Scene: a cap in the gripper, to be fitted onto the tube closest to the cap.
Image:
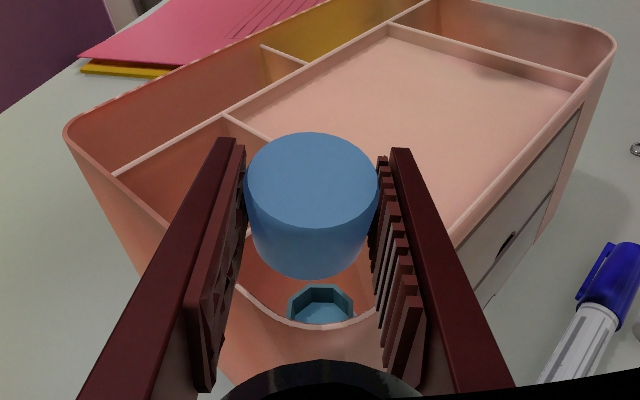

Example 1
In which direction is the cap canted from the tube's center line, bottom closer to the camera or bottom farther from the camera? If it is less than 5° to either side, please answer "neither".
Farther
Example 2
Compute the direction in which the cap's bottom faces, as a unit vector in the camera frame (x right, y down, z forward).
[-0.06, 0.64, 0.77]
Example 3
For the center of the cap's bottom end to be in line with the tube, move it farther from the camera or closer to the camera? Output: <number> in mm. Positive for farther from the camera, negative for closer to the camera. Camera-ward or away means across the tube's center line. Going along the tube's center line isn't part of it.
1
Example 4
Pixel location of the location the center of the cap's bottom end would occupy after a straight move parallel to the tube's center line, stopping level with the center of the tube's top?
(317, 313)
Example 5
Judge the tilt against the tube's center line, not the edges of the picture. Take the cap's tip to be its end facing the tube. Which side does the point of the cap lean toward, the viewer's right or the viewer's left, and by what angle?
The viewer's left, 6°
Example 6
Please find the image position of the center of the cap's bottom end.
(308, 235)
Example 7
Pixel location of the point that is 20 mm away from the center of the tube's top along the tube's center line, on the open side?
(314, 268)
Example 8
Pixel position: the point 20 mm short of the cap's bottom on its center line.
(312, 179)
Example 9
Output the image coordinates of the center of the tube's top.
(319, 311)
